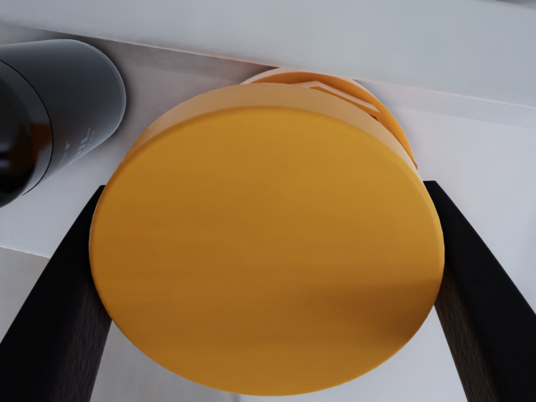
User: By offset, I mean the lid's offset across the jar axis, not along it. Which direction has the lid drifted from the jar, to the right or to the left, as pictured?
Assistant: It has drifted to the left.
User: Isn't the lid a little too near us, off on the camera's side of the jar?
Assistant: Yes
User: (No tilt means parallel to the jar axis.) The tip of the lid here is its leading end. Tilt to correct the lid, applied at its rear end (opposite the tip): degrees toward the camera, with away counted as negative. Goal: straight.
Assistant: 10°
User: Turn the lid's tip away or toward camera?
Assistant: away
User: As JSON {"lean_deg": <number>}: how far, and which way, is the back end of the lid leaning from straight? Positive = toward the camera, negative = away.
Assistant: {"lean_deg": -10}
